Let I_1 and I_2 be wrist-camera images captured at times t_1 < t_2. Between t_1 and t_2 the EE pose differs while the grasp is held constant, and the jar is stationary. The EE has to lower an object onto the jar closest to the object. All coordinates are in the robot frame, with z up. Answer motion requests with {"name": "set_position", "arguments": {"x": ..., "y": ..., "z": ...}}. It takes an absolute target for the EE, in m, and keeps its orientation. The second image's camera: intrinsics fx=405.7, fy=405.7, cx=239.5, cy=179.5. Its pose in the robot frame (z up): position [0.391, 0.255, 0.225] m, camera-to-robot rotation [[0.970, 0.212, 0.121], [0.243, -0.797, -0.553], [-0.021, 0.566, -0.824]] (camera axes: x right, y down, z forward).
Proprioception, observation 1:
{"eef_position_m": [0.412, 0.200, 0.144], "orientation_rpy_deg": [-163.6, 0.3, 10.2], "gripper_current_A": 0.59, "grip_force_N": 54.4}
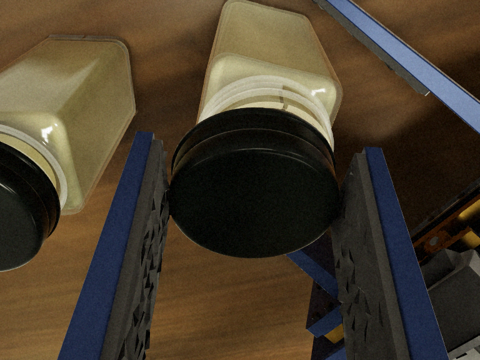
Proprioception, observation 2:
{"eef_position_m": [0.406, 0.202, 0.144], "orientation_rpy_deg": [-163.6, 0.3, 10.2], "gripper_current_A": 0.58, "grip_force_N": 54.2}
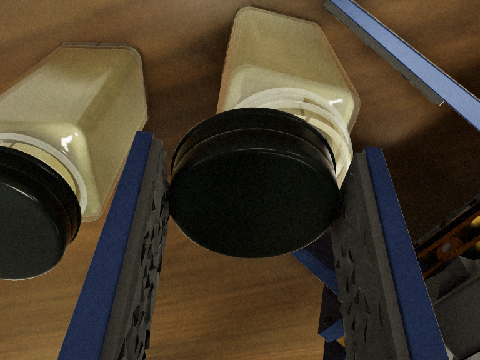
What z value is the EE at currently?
0.144 m

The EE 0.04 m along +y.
{"name": "set_position", "arguments": {"x": 0.406, "y": 0.242, "z": 0.144}}

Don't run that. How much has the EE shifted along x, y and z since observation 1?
[-0.006, 0.002, 0.000]
